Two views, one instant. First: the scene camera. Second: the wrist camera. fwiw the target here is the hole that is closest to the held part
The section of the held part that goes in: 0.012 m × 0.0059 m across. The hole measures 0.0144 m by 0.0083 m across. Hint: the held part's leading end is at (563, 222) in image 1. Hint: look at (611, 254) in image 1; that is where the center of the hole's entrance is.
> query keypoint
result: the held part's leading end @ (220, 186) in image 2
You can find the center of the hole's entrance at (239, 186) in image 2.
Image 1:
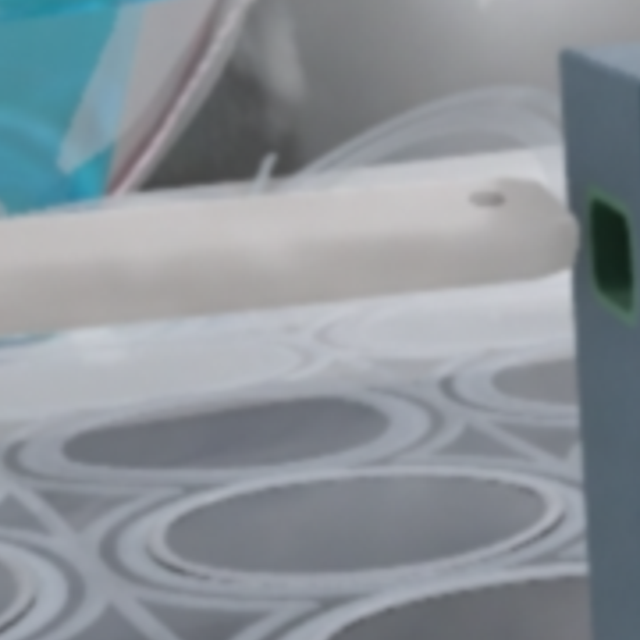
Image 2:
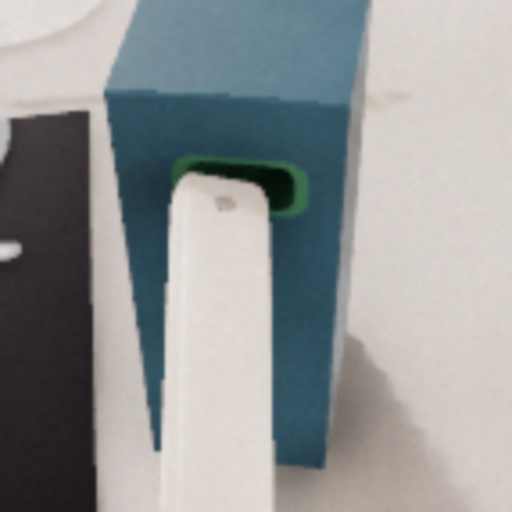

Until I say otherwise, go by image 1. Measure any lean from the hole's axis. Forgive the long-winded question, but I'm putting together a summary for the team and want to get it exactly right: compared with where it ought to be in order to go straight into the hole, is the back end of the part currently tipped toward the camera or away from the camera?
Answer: Toward
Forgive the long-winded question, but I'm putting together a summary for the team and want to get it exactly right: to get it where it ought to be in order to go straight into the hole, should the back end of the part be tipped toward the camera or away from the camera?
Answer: Away
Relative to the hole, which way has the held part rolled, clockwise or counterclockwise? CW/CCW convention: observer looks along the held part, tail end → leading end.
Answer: clockwise
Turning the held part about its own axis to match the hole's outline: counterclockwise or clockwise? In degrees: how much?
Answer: counterclockwise, 15°
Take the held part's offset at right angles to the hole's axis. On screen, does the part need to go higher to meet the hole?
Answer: No
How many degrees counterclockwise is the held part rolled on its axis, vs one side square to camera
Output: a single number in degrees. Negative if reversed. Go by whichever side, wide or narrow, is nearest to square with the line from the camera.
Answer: -25
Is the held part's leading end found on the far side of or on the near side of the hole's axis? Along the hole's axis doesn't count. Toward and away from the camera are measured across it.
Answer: far side
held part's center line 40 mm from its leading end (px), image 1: (89, 270)
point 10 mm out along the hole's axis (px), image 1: (494, 265)
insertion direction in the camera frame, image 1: [0.97, -0.08, 0.24]
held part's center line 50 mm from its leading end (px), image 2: (217, 471)
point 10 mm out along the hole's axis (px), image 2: (228, 233)
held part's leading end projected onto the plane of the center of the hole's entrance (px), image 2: (224, 170)
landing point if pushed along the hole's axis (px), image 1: (604, 219)
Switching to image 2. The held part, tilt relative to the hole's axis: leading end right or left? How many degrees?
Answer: left, 8°
